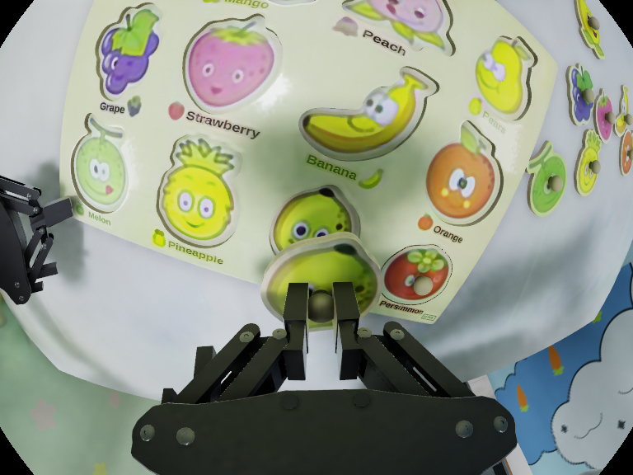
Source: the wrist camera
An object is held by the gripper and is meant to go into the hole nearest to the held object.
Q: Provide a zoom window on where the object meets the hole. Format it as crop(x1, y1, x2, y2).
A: crop(220, 130, 510, 420)
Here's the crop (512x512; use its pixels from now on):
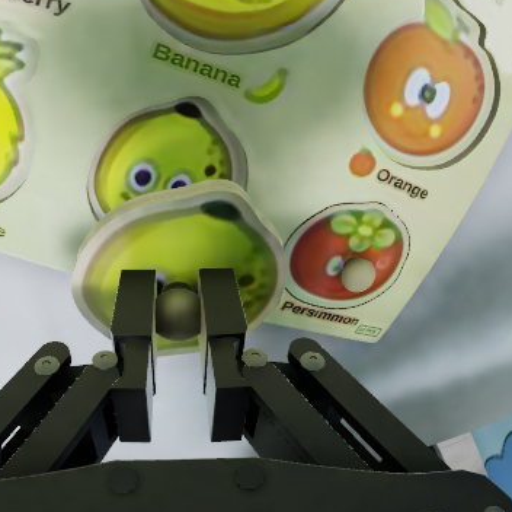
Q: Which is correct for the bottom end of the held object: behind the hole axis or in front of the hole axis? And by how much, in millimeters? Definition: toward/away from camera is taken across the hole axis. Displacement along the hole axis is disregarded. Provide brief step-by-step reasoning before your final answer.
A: Leading end at [178, 279], hole at [168, 187]
Gap along the axis ≈ 42.1 mm
Pushed straight in, it lands at [168, 196]
Its miss has a component of 9.3 px away from the viewer
Scale that way ≈ 2.88 px/mm
Offset = 9.3 / 2.88 = 3.2 mm
So: 3.2 mm behind
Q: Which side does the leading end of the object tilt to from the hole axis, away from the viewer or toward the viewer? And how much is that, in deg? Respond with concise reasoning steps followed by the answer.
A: Leading end at [178, 279]
10 mm back along its center line: [179, 312]
If it were straight, that would be at [182, 307]
The difference has a component of 5.4 px away from the viewer
At about 3.44 px/mm, that's 5.4 / 3.44 = 1.6 mm
Its rear end leans asin(1.6 / 10) = 9° that way, so its leading end points toward the viewer
So: 9° toward
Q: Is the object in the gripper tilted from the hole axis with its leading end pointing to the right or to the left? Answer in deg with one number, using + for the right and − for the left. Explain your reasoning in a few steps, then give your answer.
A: Leading end at [178, 279]
10 mm back along its center line: [179, 312]
If it were straight, that would be at [182, 307]
The difference has a component of 3.1 px to the left
At about 4.66 px/mm, that's 3.1 / 4.66 = 0.7 mm
Its rear end leans asin(0.7 / 10) = 4° that way, so its leading end points to the right
So: +4
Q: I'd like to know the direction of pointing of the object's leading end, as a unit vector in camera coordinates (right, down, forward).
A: [-0.01, -0.58, 0.81]
